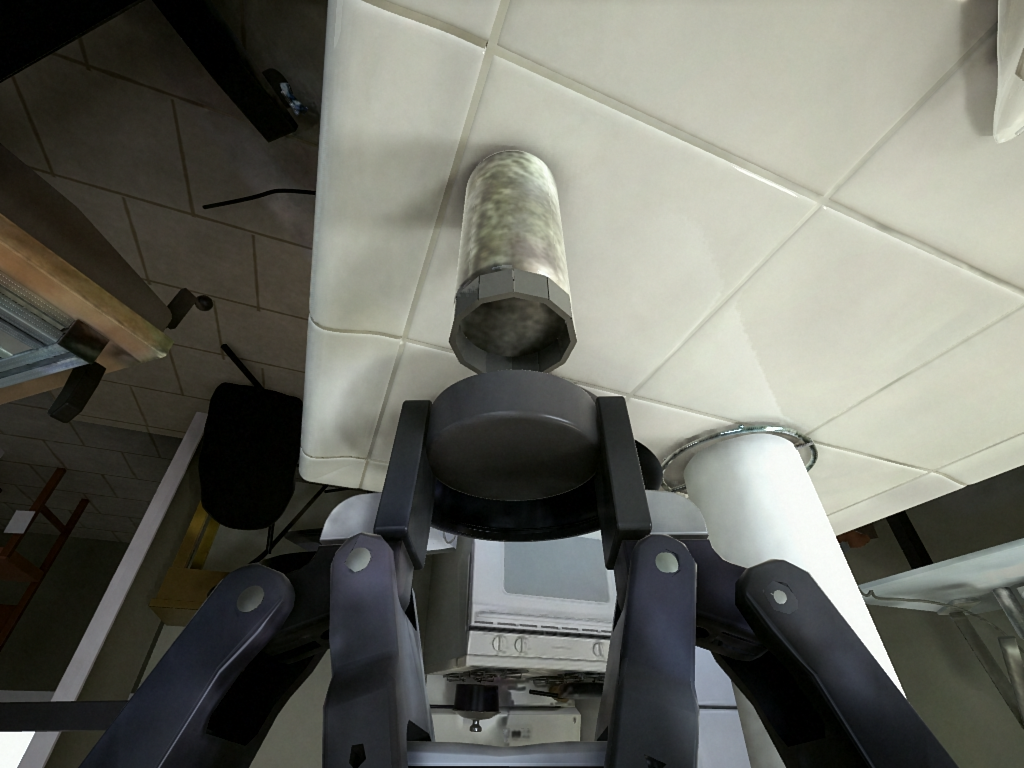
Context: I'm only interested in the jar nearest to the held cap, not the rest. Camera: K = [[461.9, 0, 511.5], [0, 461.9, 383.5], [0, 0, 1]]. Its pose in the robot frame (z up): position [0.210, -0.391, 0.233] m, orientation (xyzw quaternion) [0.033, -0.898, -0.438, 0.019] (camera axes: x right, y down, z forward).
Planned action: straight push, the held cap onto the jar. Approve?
Yes. It's lined up and straight, so slide it straight on.
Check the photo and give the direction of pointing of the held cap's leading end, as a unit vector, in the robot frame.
[0.00, -0.01, -1.00]
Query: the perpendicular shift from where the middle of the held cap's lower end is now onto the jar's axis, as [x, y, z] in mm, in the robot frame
[0.1, -0.1, 0.0]
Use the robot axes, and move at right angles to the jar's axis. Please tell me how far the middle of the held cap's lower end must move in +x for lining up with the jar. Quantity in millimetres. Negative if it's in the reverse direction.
0.1
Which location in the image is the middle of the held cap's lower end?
(513, 422)
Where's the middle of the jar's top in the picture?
(512, 342)
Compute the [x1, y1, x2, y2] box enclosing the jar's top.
[449, 292, 576, 382]
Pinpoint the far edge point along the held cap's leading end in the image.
(514, 462)
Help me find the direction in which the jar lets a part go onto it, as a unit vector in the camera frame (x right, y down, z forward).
[0.00, -0.79, 0.62]
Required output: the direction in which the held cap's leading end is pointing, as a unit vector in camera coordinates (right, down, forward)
[0.00, -0.79, 0.61]
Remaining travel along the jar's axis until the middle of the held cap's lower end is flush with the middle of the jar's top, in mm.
29.4 mm
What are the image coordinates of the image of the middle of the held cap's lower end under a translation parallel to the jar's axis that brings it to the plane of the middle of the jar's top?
(513, 342)
